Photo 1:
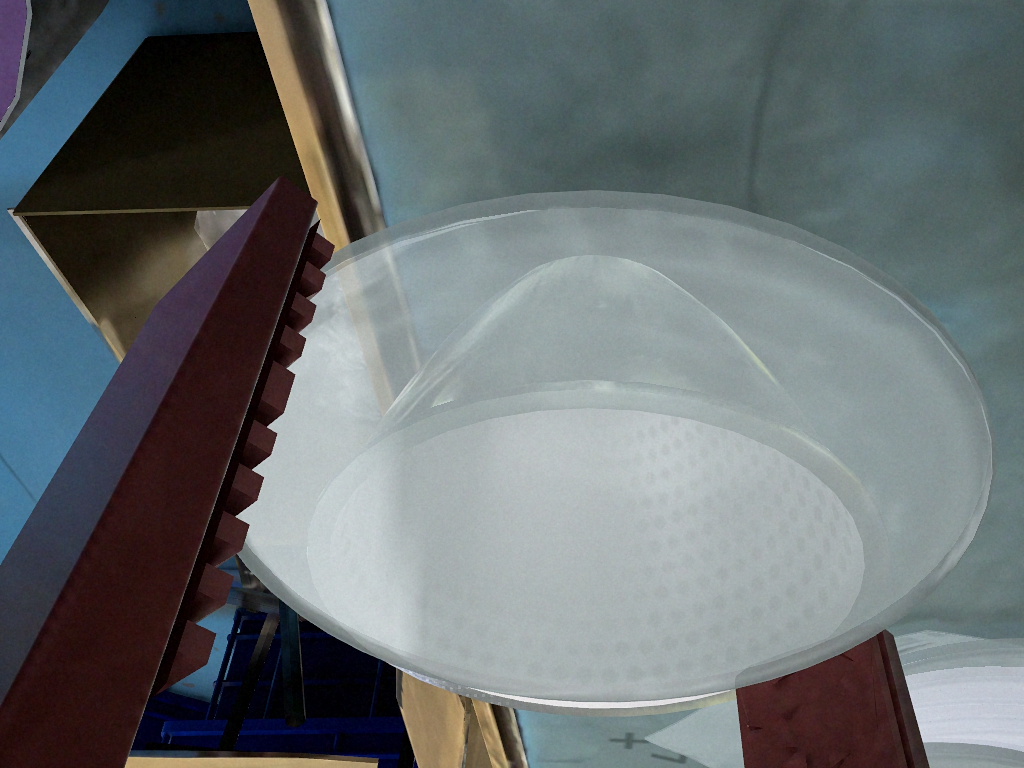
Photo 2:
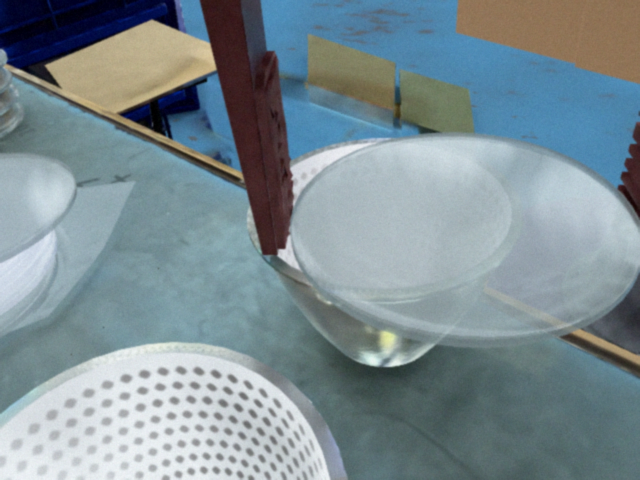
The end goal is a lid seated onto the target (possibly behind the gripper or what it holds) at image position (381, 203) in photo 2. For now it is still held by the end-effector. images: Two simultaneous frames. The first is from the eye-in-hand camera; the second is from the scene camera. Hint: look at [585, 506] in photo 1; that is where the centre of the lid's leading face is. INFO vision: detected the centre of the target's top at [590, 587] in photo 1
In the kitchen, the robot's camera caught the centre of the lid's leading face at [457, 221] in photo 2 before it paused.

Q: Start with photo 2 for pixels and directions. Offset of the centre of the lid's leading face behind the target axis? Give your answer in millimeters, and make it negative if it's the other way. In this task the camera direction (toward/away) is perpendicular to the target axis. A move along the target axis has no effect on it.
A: -14.6
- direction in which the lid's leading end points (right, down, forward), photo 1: [0.06, -0.71, 0.70]
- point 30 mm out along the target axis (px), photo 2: [380, 105]
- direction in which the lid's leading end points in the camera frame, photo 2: [0.07, 0.79, 0.61]
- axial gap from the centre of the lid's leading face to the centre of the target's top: 5.3 mm
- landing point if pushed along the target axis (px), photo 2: [455, 237]
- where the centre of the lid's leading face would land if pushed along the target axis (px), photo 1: [585, 470]
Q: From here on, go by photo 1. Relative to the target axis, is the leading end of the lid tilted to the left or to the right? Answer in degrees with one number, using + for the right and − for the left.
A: 0
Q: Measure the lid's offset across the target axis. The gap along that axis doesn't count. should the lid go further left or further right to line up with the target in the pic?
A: further right
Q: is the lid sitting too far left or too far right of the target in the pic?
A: too far left
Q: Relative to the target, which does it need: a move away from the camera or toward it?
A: away
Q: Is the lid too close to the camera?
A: Yes.
